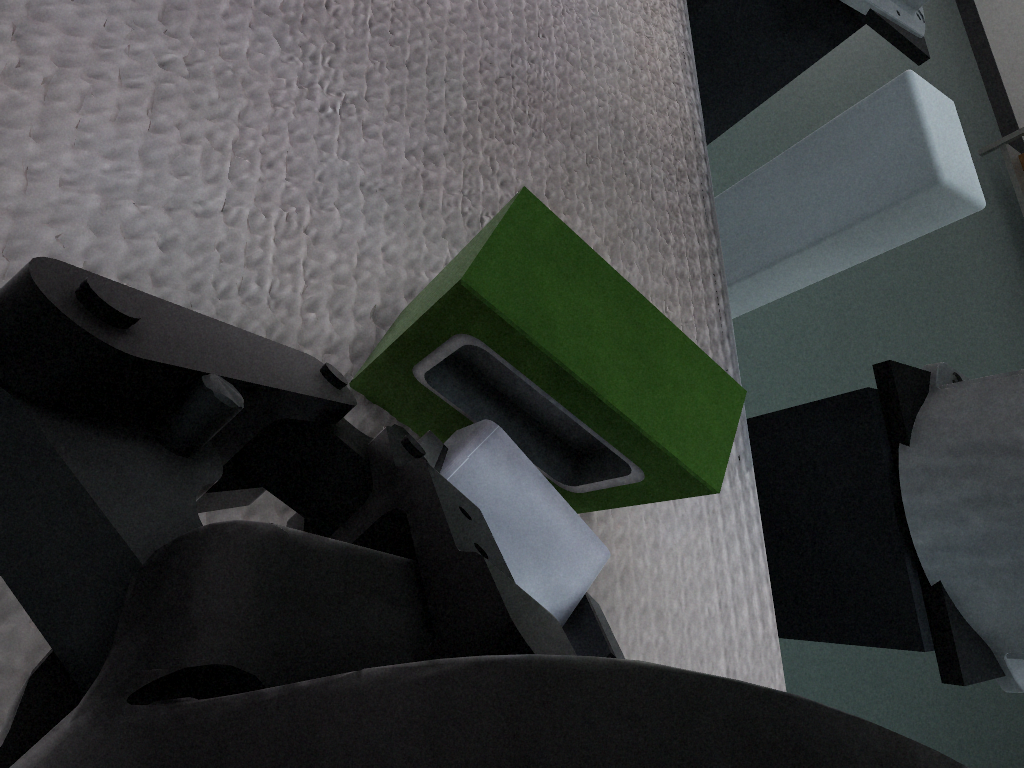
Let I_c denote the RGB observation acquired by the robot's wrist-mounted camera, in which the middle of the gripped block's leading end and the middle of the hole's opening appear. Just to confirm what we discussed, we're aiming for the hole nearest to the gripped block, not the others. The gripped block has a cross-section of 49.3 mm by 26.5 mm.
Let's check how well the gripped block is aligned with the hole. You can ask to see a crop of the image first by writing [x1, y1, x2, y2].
[310, 230, 680, 600]
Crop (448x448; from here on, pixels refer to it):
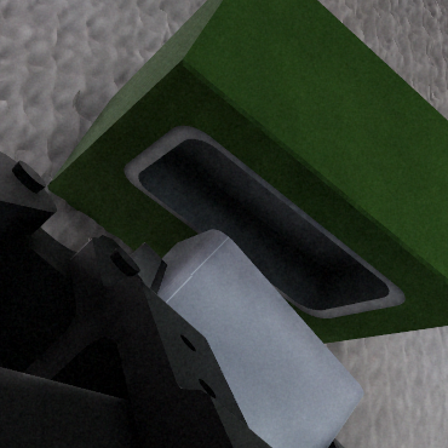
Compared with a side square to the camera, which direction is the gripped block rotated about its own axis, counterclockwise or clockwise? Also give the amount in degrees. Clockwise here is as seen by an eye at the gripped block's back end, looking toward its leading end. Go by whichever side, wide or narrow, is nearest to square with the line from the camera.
19.7° clockwise
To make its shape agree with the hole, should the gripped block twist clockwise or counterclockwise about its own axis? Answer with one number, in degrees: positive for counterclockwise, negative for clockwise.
-0.7
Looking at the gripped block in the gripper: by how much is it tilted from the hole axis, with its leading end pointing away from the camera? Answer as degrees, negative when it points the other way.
0.9
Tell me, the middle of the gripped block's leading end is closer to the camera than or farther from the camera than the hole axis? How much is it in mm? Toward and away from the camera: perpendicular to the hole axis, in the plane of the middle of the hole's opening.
17 mm farther
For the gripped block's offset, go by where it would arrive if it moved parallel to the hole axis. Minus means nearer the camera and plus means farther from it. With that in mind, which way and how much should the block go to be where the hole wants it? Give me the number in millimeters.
-17 mm
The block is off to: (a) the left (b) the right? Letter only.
b
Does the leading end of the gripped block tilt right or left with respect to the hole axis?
right
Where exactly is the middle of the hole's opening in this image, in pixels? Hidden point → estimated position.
(260, 234)
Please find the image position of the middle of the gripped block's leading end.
(266, 318)
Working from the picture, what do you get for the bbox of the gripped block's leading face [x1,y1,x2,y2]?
[170, 225, 371, 398]
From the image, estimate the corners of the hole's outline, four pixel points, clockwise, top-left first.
(131, 178), (195, 132), (399, 294), (310, 312)
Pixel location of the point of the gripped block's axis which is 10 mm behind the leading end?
(238, 351)
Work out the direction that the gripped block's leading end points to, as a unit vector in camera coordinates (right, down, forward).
[0.61, -0.63, 0.49]
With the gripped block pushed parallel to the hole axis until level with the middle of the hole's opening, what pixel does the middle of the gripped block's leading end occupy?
(281, 284)
